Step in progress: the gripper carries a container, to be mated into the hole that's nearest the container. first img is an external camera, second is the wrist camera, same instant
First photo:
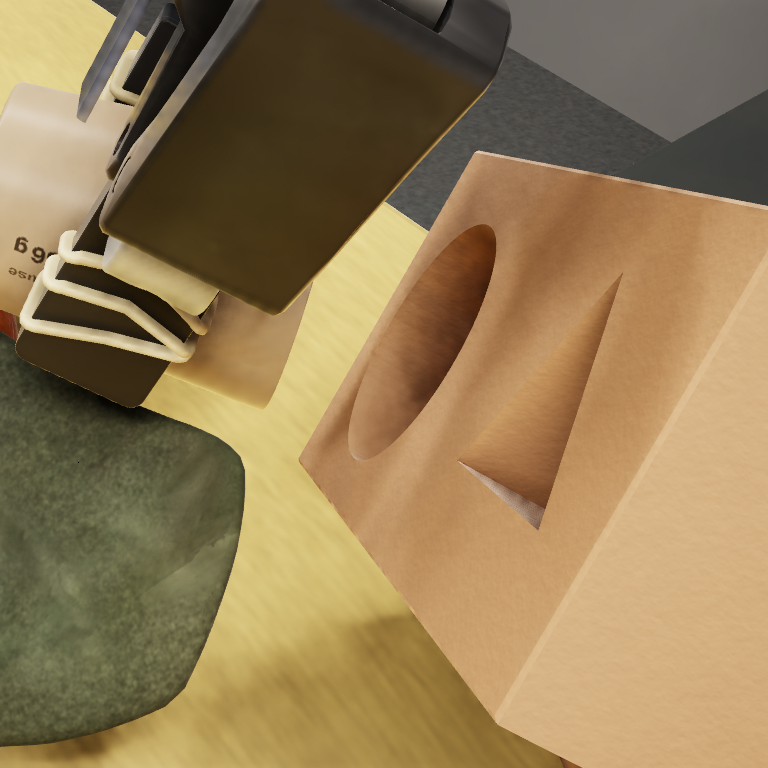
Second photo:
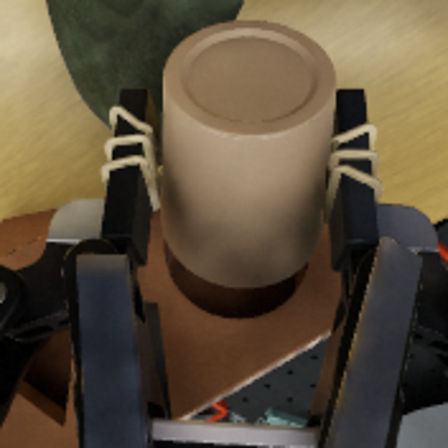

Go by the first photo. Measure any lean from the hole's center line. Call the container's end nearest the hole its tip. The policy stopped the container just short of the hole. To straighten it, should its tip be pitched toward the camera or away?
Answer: Its tip should be pitched away from the camera.

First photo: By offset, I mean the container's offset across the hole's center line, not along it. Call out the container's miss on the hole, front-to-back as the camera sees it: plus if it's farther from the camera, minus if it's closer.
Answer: +1 mm

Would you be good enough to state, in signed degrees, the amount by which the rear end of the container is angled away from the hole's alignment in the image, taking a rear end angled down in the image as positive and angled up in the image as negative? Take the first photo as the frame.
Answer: +12.7°

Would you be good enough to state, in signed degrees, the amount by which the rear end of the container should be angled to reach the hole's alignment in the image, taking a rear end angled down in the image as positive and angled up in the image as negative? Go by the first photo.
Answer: -12.7°

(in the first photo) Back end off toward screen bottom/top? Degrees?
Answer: Toward screen bottom, 12.7°

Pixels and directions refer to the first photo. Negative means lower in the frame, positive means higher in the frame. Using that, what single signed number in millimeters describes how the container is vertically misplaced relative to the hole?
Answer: -1 mm

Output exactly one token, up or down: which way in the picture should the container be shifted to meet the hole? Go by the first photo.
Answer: up
